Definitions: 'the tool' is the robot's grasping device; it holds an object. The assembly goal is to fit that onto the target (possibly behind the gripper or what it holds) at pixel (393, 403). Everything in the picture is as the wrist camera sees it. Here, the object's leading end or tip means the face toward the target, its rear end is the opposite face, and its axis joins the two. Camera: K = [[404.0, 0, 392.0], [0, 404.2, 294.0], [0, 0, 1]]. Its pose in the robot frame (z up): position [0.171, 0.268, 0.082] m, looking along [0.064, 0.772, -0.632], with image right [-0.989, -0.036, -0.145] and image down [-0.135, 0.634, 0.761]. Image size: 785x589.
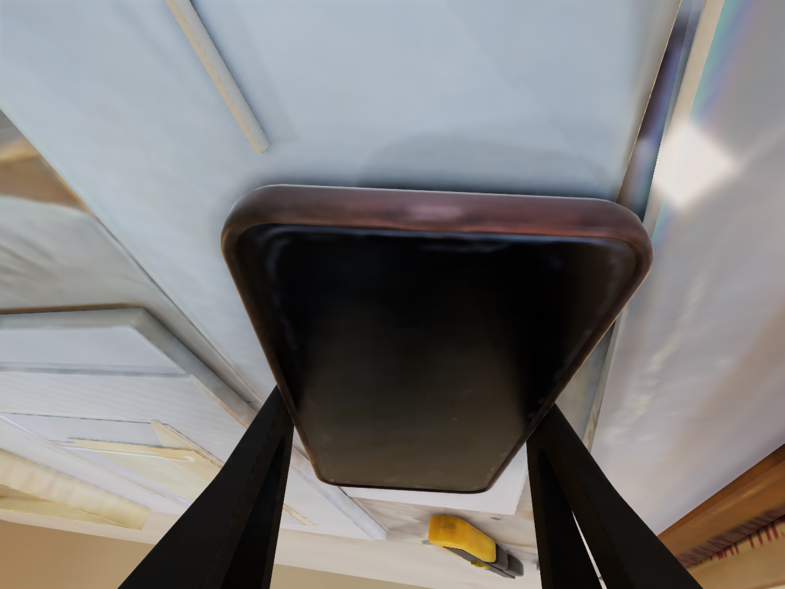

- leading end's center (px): (412, 392)
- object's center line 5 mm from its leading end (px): (412, 408)
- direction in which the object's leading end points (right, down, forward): [0.05, -0.76, 0.64]
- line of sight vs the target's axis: 66°
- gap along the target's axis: 4.9 mm
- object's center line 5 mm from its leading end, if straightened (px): (410, 408)
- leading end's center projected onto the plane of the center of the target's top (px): (414, 378)
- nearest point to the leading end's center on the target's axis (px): (391, 416)
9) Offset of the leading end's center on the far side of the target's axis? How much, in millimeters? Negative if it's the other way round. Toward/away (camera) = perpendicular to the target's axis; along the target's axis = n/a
-20.9
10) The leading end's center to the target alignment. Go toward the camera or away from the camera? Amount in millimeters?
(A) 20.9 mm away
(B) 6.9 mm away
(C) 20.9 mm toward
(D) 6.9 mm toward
A
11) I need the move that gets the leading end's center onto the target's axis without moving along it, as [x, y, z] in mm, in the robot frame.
[6.0, 20.8, 0.0]
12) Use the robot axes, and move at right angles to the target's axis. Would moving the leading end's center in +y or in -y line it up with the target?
+y
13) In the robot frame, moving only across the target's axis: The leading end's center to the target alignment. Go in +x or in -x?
+x
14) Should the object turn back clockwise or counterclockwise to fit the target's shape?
counterclockwise
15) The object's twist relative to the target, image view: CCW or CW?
CW
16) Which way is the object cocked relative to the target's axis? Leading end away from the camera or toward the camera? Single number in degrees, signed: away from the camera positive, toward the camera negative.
1
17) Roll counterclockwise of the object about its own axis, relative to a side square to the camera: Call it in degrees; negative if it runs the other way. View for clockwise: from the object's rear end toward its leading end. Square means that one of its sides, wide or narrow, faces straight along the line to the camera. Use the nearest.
-3
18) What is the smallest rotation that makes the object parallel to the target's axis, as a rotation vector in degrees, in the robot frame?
[-1, 5, 0]
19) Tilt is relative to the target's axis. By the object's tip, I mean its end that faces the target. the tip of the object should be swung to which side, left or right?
right
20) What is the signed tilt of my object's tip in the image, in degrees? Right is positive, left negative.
-5°
